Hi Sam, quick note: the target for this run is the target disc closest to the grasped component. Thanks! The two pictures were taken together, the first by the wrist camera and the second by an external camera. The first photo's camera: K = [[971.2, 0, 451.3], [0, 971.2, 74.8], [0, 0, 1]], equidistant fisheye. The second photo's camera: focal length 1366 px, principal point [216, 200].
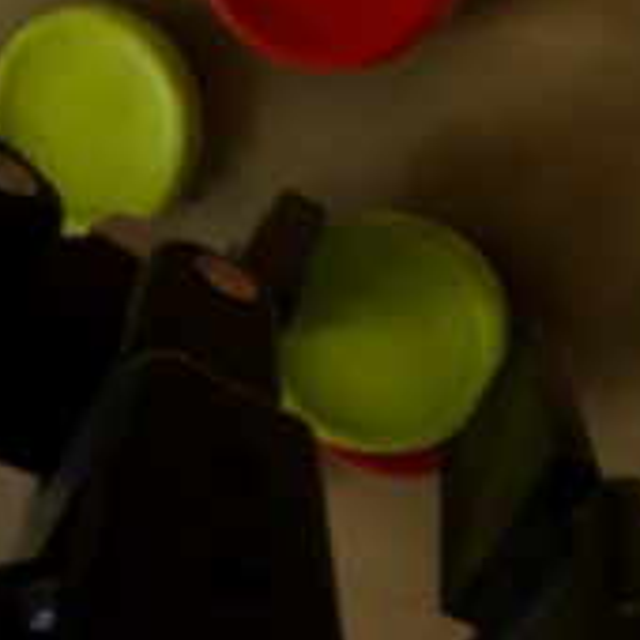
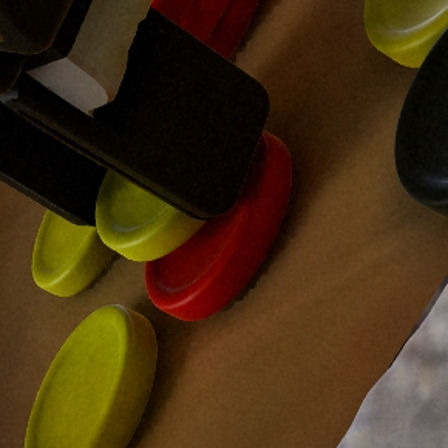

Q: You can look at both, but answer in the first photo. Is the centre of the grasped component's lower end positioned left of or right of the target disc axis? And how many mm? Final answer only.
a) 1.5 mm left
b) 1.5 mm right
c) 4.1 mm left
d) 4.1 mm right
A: c
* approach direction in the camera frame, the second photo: [0.80, 0.44, 0.40]
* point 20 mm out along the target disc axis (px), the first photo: [378, 448]
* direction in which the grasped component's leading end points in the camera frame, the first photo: [-0.04, -0.13, 0.99]
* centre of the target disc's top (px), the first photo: [400, 378]
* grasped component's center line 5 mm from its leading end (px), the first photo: [383, 343]
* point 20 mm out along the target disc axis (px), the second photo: [91, 154]

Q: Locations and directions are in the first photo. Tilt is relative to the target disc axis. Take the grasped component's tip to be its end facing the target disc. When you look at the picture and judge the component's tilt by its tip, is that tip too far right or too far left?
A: The tip is too far left.

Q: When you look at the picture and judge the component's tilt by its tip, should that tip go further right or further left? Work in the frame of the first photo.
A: The tip should go further right.
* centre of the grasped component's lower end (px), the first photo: [384, 328]

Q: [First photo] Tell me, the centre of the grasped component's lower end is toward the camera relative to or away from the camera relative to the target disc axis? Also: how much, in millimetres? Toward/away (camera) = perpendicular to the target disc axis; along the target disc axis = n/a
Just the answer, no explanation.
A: 7.3 mm toward

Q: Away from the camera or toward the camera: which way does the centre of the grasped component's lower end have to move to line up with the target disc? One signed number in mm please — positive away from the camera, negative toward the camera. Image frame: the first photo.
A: 7.3
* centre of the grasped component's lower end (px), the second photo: [184, 174]
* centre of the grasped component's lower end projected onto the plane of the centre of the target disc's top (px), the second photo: [197, 181]
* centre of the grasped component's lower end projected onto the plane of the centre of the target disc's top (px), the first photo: [387, 321]
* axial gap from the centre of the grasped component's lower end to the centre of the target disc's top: 2.5 mm
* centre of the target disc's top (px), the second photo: [201, 213]

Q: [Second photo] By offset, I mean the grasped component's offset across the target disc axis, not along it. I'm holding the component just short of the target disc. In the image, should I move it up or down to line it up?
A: down

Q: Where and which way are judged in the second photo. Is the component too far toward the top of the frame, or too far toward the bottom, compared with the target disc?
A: Too far toward the top
